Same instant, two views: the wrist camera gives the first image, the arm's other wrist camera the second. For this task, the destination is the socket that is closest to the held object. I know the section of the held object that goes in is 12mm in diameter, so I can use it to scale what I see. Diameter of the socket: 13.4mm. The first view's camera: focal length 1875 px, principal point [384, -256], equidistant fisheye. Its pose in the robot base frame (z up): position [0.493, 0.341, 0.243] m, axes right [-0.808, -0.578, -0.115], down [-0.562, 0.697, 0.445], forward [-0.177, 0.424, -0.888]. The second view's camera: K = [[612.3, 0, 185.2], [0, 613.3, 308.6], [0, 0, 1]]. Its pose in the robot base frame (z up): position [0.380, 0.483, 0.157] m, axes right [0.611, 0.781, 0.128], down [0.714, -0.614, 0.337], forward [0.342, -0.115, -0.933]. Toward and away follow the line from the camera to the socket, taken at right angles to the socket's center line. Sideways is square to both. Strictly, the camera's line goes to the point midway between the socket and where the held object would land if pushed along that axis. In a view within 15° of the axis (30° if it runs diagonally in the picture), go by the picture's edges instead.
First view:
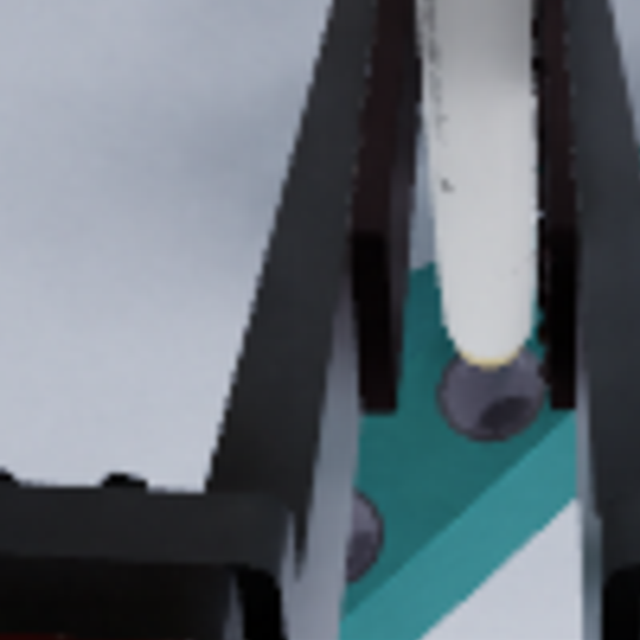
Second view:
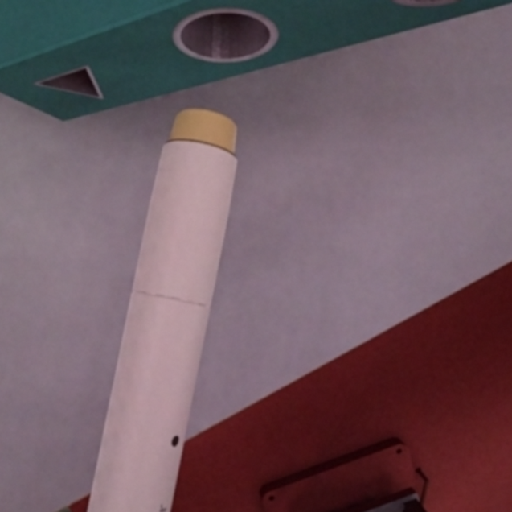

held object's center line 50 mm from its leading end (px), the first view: [481, 143]
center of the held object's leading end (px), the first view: [489, 337]
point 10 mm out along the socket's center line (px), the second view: [223, 102]
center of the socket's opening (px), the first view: [491, 390]
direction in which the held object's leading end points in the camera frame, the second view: [0.19, -0.98, 0.02]

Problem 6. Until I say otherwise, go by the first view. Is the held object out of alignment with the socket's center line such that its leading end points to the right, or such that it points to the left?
left
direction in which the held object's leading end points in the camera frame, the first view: [0.07, 0.70, 0.71]
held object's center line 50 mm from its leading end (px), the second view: [142, 442]
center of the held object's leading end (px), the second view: [206, 119]

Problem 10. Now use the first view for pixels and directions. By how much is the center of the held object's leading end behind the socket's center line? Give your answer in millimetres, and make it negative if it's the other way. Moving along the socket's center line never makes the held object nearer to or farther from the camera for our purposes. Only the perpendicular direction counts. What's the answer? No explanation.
2

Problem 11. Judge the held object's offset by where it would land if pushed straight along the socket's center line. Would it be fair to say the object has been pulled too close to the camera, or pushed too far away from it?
pushed
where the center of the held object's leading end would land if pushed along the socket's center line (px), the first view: [504, 367]
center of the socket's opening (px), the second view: [225, 37]
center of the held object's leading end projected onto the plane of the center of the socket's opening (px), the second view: [208, 47]
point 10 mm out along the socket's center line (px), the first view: [478, 365]

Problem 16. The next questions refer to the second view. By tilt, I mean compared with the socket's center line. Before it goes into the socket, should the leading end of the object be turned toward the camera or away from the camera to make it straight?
away

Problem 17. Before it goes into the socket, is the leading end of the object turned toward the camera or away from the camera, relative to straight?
toward
